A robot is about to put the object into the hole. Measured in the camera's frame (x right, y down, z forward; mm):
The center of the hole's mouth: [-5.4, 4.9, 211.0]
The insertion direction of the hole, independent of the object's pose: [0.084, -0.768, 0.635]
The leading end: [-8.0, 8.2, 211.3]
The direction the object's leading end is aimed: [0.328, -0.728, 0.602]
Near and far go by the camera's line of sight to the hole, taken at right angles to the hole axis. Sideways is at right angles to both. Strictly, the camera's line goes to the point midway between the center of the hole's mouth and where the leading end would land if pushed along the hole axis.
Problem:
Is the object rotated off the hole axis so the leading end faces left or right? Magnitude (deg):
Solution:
right, 14°
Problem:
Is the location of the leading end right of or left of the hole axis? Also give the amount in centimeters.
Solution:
left, 0.22 cm
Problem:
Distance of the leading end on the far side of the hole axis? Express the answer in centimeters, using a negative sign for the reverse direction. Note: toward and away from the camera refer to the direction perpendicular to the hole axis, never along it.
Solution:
0.25
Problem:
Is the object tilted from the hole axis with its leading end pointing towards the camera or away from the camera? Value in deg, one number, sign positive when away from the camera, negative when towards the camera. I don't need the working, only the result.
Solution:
-2
